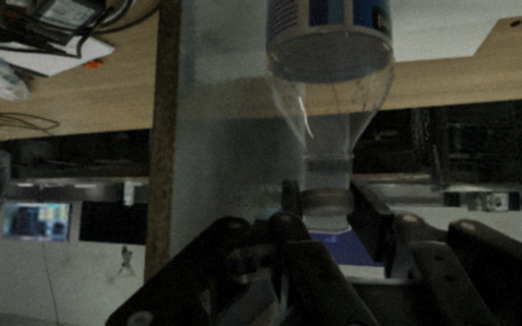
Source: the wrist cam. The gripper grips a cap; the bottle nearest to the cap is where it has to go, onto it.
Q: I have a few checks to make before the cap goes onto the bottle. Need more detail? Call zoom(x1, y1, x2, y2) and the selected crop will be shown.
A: zoom(270, 140, 380, 250)
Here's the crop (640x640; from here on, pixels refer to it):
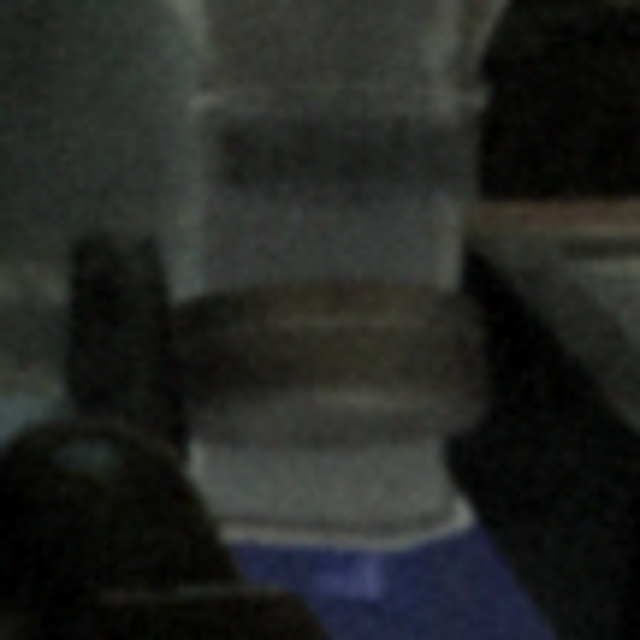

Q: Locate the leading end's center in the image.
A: (317, 314)

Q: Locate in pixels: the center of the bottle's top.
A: (336, 196)

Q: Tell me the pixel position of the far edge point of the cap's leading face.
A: (319, 343)

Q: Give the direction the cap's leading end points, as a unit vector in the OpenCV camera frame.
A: [-0.01, -0.96, 0.29]

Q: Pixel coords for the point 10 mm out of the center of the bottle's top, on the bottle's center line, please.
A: (336, 310)

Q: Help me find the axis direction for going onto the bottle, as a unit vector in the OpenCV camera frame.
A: [0.02, -0.99, 0.12]

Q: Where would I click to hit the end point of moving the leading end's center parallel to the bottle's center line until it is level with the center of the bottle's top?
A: (316, 184)

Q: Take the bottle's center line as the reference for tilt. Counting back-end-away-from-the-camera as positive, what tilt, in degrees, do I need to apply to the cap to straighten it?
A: 9 degrees

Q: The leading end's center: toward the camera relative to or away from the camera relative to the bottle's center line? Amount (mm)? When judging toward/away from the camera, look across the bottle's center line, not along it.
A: Unclear from this view: somewhere between 16.0 mm toward and 7.0 mm away. A closer look or another angle would help.

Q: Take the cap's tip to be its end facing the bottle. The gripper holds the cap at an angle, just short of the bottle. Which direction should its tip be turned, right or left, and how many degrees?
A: Right, 3 degrees
